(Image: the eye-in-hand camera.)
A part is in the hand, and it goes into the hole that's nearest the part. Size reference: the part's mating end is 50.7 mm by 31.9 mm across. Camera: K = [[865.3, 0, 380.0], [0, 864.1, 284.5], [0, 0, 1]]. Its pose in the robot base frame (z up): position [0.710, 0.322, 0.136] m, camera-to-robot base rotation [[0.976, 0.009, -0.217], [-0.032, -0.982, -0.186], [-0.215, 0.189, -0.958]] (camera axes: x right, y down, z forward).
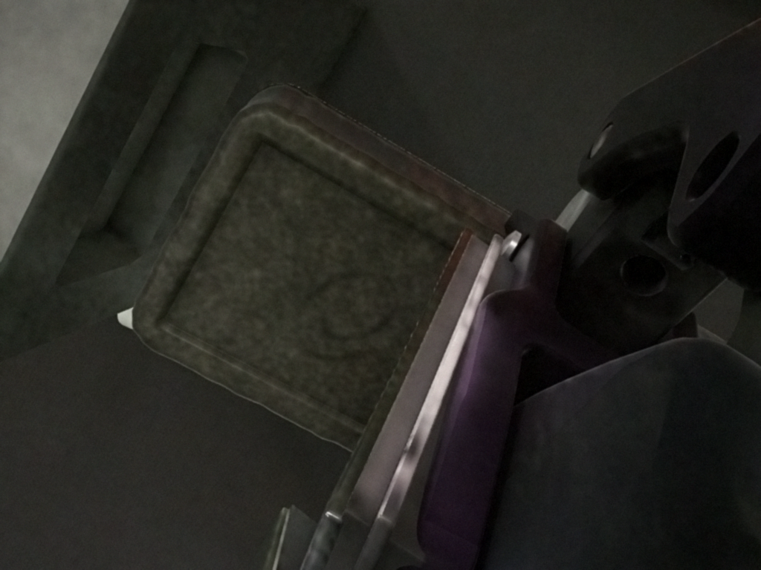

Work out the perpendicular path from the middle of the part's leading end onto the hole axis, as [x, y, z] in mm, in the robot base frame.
[-2.5, -3.7, -17.1]

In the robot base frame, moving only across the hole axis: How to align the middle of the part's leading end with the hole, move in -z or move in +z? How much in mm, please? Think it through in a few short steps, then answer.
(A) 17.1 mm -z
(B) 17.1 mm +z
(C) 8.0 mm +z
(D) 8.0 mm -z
Move down in the image ≈ -1.0 mm, along [-0.53, -0.79, 0.30]
Move away from the camera ≈ 17.7 mm, along [-0.17, -0.25, -0.95]
z: -1.0 × 0.3 + 17.7 × -0.95 = -17.1 mm
Answer: A

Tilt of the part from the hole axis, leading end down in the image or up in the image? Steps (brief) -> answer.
Leading end at [194, 195]
30 mm back along its center line: [335, 272]
If it were straight, that would be at [328, 284]
The difference has a component of 13.5 px up in the image
At about 5.35 px/mm, that's 13.5 / 5.35 = 2.5 mm
Its rear end leans asin(2.5 / 30) = 5° that way, so its leading end points down in the image
Answer: Down

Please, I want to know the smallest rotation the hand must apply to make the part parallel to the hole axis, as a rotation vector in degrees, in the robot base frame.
[-9, -13, 0]

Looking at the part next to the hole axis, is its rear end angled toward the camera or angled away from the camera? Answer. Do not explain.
Away

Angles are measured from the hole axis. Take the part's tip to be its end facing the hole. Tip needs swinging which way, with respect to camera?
Away from the camera.

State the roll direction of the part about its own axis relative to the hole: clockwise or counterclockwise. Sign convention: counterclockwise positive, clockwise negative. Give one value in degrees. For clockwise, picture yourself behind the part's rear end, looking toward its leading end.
1

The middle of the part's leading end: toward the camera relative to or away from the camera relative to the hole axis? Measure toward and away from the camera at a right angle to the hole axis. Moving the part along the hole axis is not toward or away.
Toward

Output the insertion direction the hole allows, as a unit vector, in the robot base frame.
[-0.83, 0.55, 0.00]
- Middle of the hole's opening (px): [157, 164]
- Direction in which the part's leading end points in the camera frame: [-0.86, -0.48, -0.18]
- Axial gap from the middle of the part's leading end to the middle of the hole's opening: 15.7 mm
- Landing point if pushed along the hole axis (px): [125, 149]
